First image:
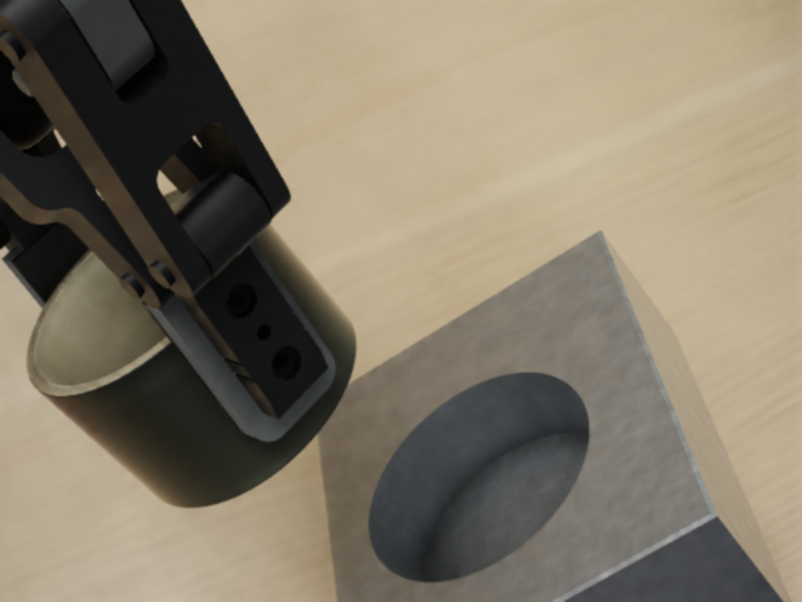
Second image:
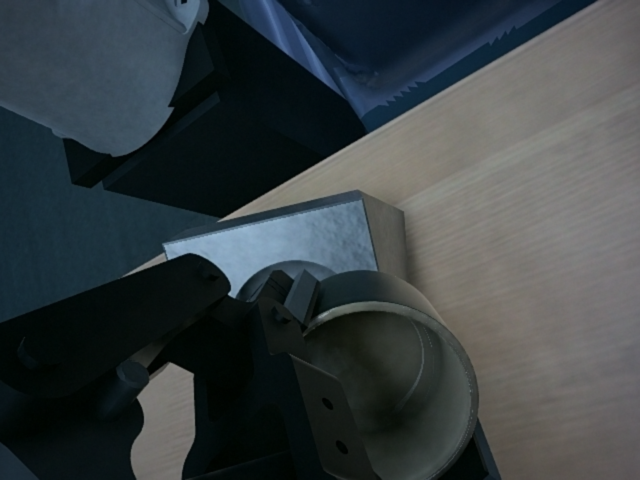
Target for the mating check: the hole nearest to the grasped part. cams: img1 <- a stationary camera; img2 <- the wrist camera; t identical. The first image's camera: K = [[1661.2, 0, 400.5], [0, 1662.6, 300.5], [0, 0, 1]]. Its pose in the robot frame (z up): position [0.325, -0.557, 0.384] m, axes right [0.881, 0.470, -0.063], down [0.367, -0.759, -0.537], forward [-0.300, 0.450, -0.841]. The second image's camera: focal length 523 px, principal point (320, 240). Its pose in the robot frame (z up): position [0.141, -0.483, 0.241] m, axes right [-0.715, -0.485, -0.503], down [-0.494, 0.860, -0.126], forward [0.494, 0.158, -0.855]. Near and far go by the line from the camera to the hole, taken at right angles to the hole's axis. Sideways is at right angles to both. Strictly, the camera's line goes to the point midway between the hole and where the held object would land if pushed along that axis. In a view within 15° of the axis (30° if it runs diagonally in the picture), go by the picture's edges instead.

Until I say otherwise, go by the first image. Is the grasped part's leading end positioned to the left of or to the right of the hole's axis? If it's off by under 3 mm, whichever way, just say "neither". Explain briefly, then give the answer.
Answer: Leading end at (250, 403), hole at (475, 473)
Gap along the axis ≈ 49.7 mm
Pushed straight in, it lands at (381, 539)
Its miss has a component of 113.9 px to the left
Scale that way ≈ 4.44 px/mm
Offset = 113.9 / 4.44 = 25.7 mm
=> left
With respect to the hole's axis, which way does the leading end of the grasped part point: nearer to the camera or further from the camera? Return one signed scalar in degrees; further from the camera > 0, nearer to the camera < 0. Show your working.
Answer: If it were straight, the grasped part would be seen about 59° from end-on
It's seen about 59° from end-on
Its tail end leans 59 - 59 = 0°
=> 0
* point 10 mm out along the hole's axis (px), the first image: (452, 446)
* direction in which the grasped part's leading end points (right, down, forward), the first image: [0.55, 0.65, 0.53]
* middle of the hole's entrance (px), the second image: (296, 325)
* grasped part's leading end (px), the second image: (361, 349)
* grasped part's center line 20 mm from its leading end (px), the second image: (366, 374)
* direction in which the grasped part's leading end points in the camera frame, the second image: [0.01, -0.17, 0.98]
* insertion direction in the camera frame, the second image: [0.01, -0.18, 0.98]
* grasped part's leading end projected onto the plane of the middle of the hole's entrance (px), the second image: (353, 305)
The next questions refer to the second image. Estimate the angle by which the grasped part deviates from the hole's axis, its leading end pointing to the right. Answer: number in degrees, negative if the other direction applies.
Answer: 0
